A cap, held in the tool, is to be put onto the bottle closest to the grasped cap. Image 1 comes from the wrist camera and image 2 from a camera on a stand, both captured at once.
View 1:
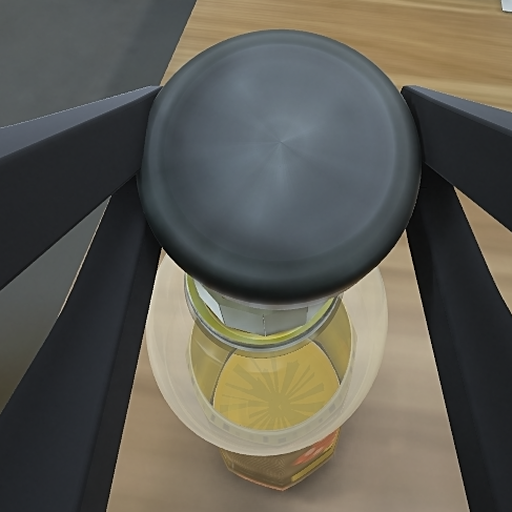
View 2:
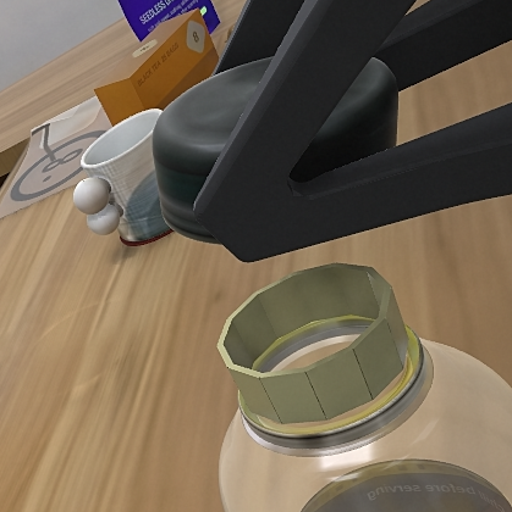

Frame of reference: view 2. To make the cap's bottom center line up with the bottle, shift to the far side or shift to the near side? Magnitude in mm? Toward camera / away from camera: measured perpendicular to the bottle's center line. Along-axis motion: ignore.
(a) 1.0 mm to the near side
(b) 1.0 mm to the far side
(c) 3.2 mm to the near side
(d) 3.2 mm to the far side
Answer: c
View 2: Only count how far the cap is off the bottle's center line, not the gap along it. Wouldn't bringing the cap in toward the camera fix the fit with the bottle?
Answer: Yes
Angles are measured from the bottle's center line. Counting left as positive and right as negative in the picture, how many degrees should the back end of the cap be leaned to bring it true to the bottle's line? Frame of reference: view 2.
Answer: 16°
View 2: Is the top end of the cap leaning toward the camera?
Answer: Yes
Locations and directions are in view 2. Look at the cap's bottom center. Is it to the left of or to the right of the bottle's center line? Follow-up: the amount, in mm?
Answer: 4.5 mm right
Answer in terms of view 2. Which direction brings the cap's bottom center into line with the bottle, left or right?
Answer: left
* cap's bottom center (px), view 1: (282, 179)
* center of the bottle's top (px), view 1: (266, 232)
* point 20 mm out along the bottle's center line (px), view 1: (263, 185)
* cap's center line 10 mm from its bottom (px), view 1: (281, 160)
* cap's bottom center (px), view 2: (271, 188)
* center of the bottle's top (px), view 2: (298, 318)
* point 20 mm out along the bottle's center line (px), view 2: (266, 243)
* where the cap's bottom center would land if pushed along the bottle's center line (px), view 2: (317, 301)
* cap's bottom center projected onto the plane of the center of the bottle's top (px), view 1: (282, 249)
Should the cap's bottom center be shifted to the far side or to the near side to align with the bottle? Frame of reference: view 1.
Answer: far side
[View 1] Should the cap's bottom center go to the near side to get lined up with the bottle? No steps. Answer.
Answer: no
